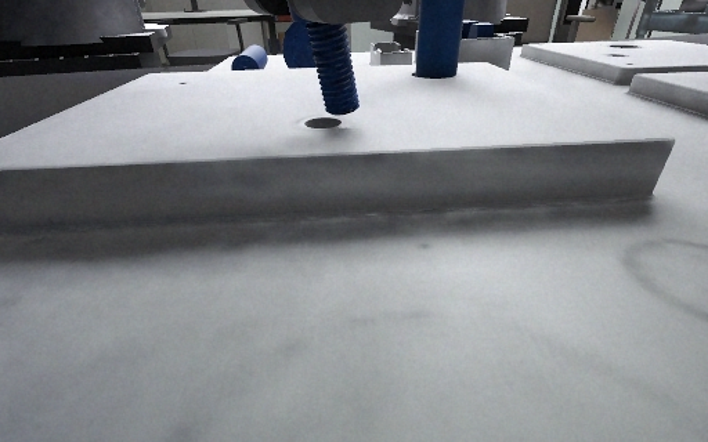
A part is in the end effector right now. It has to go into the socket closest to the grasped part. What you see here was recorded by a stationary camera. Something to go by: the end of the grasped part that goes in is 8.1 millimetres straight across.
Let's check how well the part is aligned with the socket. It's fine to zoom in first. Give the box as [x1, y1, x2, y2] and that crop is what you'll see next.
[270, 10, 420, 160]
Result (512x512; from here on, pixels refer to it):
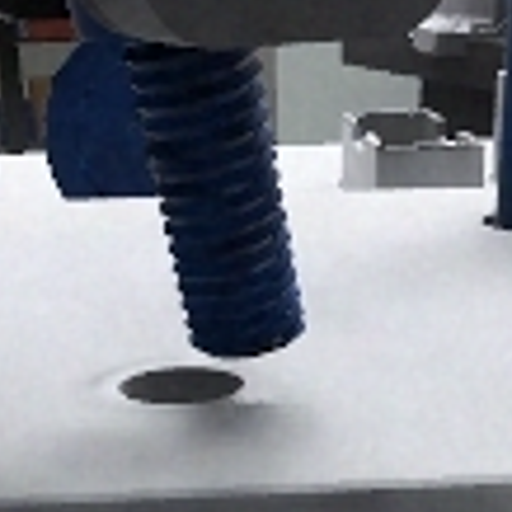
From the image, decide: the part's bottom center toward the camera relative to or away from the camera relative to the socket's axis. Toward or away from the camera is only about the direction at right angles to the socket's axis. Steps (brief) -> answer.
Bottom at [248, 335], socket at [180, 383]
Gap along the axis ≈ 4.1 mm
Pushed straight in, it lands at [250, 394]
Its miss has a component of 13.5 px toward the camera
Scale that way ≈ 4.09 px/mm
Offset = 13.5 / 4.09 = 3.3 mm
So: Toward
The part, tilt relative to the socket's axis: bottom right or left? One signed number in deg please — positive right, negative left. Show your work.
Bottom at [248, 335]
10 mm back along its center line: [218, 187]
If it were straight, that would be at [242, 179]
The difference has a component of 25.1 px left
At about 15.5 px/mm, that's 25.1 / 15.5 = 1.6 mm
Its tail end leans asin(1.6 / 10) = 9° that way, so its bottom points right
So: 9
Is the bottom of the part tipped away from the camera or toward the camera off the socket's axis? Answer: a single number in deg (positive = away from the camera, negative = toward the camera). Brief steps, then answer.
If it were straight, the part would be seen about 76° from end-on
It's seen about 67° from end-on
Its tail end leans 76 - 67 = 9° toward the camera, so its bottom points away from the camera
So: 9
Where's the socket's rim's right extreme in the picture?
[242, 381]
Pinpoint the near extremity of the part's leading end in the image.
[252, 360]
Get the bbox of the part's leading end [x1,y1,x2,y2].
[190, 310, 306, 362]
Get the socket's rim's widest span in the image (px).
124 px
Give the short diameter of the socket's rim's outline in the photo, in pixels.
36 px
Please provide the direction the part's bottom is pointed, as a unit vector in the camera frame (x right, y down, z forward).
[0.17, 0.75, 0.64]
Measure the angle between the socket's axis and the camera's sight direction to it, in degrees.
74°
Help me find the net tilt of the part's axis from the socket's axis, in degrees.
12°
